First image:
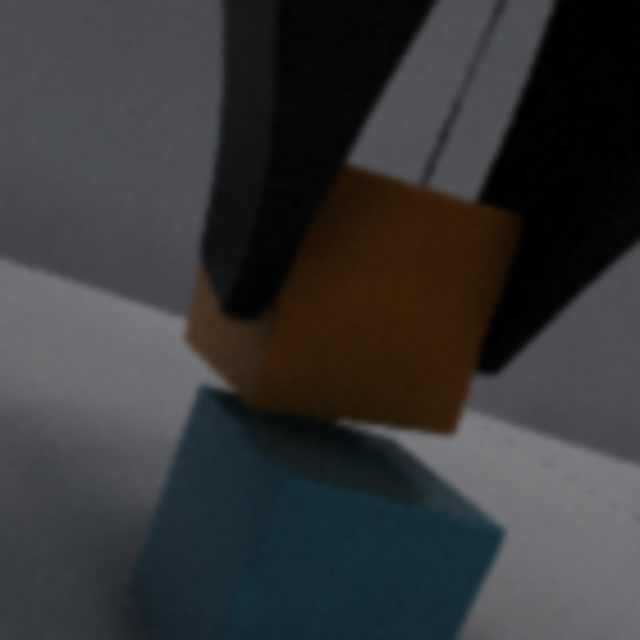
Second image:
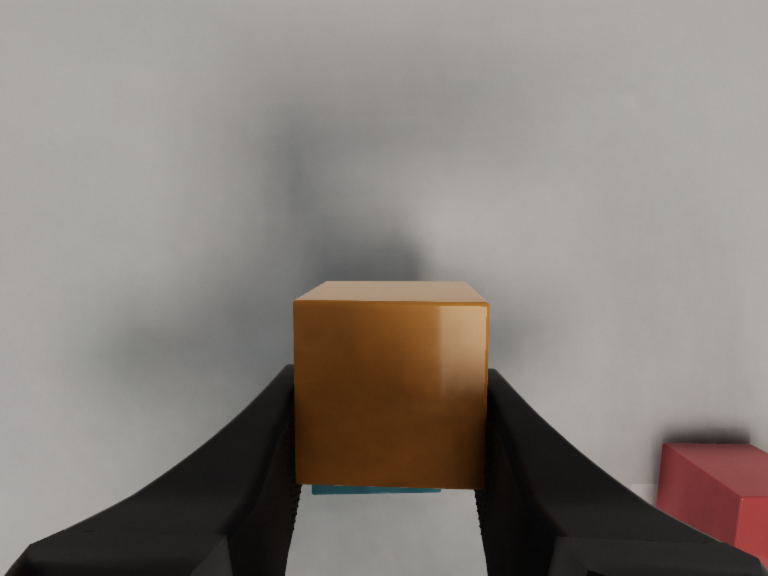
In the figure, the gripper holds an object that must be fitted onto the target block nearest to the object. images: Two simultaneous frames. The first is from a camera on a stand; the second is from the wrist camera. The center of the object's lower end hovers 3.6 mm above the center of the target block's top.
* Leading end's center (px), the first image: (313, 387)
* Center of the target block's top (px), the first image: (349, 452)
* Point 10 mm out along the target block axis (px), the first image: (372, 395)
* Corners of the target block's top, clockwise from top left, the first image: (198, 380), (393, 438), (512, 529), (283, 473)
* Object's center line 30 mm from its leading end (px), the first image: (356, 228)
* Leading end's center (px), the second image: (394, 349)
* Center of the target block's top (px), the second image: (378, 432)
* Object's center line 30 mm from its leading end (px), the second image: (390, 382)
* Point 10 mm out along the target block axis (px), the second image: (381, 447)
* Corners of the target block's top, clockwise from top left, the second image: (311, 367), (447, 367), (442, 494), (310, 497)
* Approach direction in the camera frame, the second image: [-0.08, -0.11, 0.99]
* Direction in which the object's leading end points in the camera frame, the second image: [0.05, -0.12, 0.99]
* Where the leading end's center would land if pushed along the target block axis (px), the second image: (393, 346)
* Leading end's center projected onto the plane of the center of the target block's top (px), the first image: (306, 405)
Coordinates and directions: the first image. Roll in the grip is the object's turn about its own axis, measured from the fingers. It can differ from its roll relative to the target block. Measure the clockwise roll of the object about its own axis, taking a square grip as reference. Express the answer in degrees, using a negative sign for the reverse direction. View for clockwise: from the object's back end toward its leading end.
-1
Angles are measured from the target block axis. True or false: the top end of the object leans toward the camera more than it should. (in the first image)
True
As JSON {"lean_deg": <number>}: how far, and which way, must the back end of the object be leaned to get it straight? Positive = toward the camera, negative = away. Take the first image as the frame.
{"lean_deg": -4}
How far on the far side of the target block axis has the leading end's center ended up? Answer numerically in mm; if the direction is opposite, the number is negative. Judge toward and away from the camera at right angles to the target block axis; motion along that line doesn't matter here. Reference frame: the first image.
25
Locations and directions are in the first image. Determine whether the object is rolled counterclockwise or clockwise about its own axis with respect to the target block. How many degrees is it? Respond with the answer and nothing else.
Counterclockwise, 1°
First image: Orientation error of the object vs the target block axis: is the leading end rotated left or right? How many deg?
Right, 6°
